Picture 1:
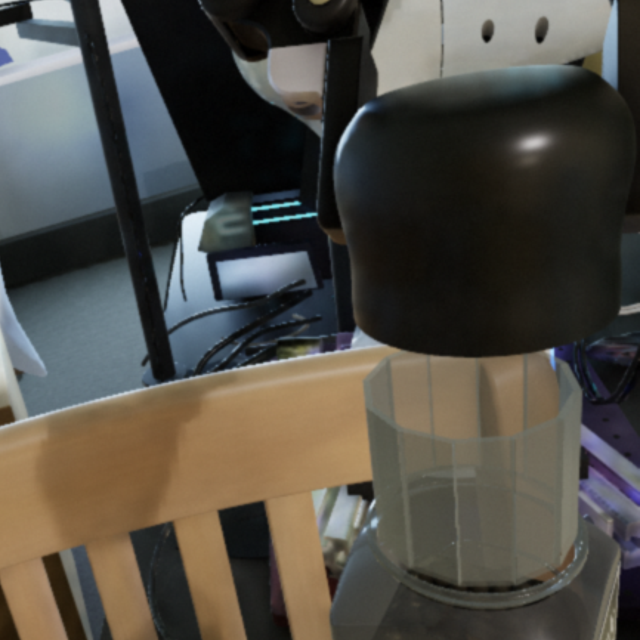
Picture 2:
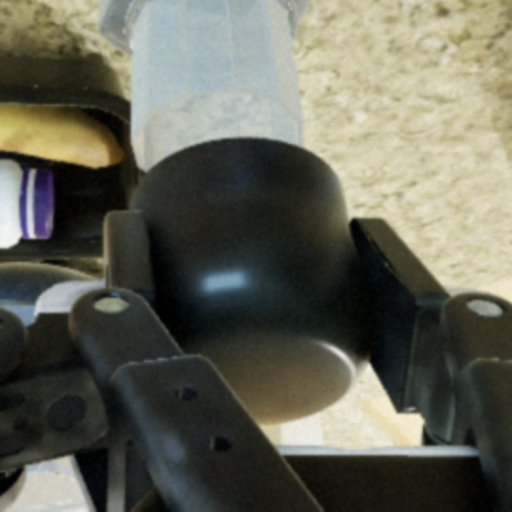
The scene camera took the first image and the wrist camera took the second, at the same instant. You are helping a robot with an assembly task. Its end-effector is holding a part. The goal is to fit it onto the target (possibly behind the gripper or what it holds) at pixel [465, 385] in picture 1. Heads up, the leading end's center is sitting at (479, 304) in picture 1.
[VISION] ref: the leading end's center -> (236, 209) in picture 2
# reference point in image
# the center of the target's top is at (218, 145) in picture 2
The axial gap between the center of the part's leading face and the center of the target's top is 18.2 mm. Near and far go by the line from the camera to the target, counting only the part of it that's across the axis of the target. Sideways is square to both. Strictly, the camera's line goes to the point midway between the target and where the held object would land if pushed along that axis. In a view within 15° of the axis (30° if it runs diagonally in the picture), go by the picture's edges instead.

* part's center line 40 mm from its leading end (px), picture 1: (471, 96)
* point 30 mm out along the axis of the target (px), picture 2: (226, 257)
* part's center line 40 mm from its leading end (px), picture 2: (251, 379)
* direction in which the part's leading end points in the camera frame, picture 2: [0.02, -0.74, 0.67]
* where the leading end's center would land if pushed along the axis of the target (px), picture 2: (230, 144)
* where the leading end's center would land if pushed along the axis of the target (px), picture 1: (481, 383)
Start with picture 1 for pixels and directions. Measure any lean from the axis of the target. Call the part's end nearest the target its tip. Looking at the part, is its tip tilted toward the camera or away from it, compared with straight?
toward
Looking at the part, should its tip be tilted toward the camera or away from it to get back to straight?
away
